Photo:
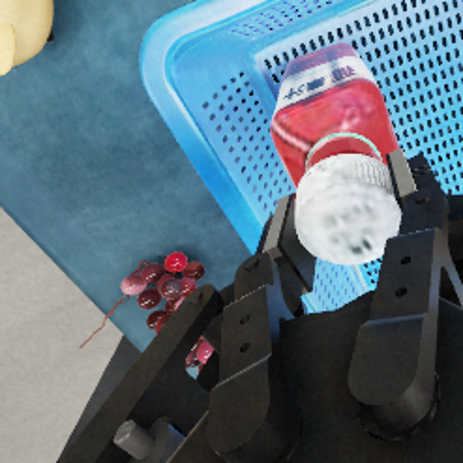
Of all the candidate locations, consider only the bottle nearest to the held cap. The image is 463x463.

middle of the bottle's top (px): (347, 188)
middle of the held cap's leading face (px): (349, 198)
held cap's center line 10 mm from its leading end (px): (350, 215)
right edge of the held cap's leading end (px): (400, 191)
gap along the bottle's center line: 13.1 mm
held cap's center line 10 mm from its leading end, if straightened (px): (351, 211)
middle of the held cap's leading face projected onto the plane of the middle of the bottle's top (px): (346, 183)
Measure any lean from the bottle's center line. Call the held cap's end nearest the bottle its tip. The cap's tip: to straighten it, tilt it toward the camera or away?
Away, by 9°.
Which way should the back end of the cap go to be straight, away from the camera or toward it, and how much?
Toward the camera, 9 degrees.
